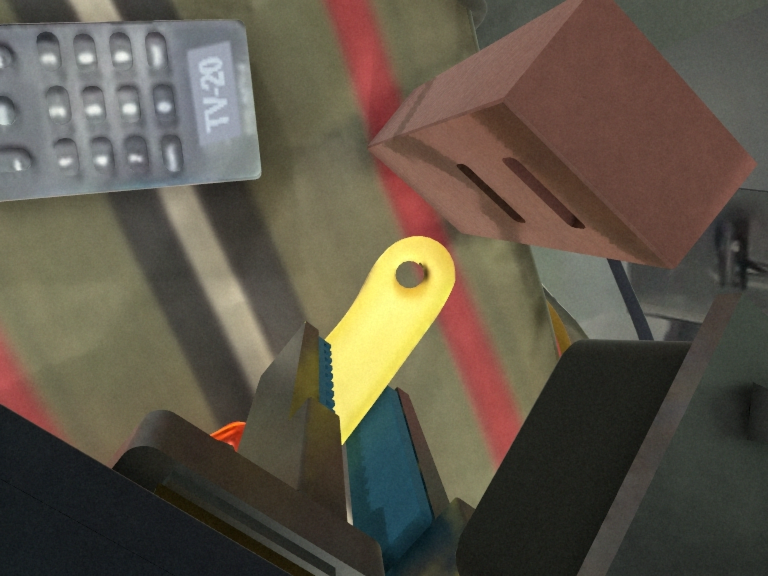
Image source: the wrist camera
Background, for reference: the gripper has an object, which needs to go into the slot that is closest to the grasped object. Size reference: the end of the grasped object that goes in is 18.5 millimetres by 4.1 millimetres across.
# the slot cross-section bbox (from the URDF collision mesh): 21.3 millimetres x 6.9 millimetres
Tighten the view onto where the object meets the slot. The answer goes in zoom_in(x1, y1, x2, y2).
zoom_in(280, 160, 660, 540)
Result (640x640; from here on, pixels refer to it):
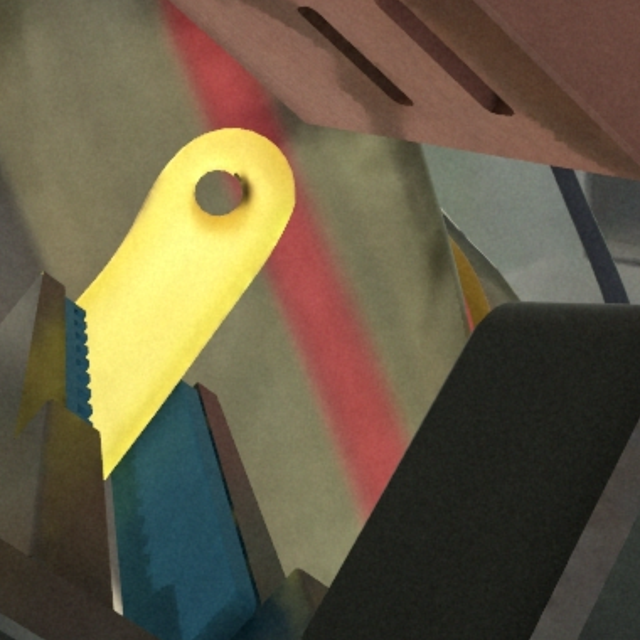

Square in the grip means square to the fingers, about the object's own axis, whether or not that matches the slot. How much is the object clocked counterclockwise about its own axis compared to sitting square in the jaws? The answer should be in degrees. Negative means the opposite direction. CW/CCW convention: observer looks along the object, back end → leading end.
18

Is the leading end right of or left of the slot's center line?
left

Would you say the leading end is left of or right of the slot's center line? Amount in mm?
left, 2.3 mm

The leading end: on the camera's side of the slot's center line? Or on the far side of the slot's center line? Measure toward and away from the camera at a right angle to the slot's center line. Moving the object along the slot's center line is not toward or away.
camera's side

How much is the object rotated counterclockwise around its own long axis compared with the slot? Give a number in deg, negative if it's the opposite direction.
19

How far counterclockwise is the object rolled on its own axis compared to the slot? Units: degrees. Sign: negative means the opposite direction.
19

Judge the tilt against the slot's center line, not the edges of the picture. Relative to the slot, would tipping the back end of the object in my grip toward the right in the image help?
No

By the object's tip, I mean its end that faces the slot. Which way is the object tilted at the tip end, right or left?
Left
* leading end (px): [267, 140]
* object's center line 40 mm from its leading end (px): [101, 378]
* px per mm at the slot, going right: 7.1
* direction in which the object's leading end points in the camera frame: [0.57, -0.82, 0.03]
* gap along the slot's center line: 17.1 mm
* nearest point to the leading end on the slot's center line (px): [279, 151]
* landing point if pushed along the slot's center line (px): [344, 44]
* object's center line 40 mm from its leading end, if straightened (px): [85, 366]
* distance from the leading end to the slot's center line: 2.7 mm
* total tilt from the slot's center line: 4°
